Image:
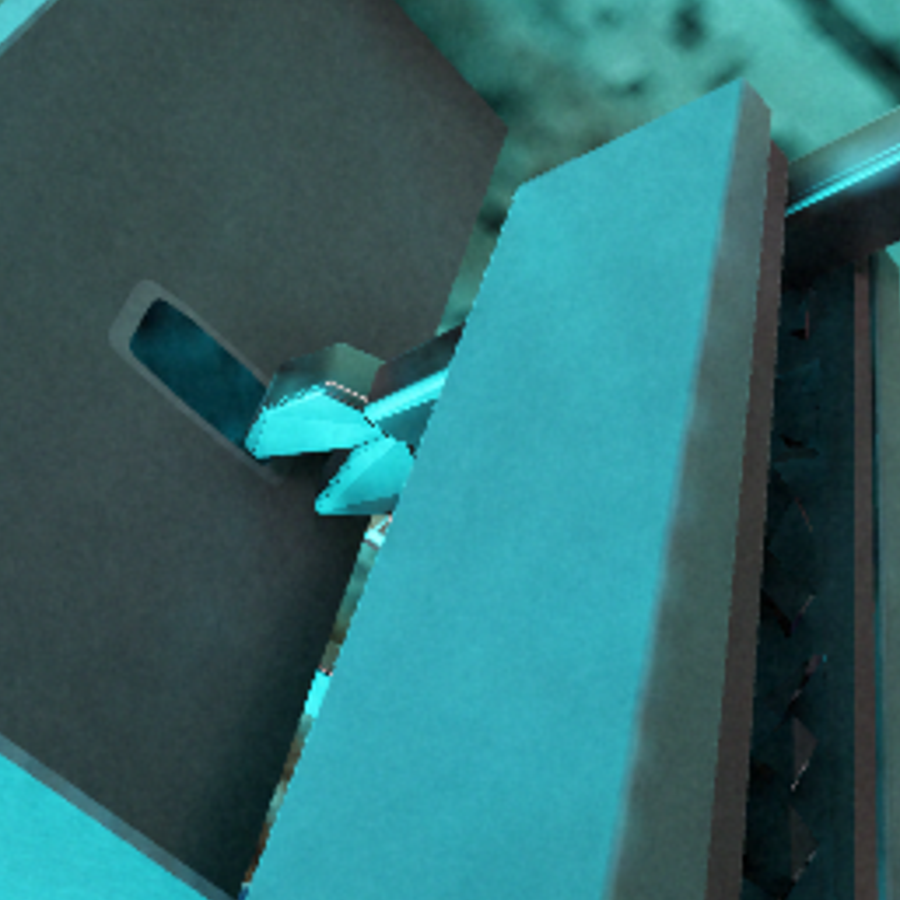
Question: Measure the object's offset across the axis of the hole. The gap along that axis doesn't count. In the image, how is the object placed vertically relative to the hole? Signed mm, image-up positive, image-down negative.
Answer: -8.5 mm
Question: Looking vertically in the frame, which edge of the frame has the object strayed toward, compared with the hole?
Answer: The bottom edge
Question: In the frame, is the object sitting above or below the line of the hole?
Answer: Below
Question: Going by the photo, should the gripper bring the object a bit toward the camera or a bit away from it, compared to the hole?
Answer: A bit toward the camera, 3.3 mm.
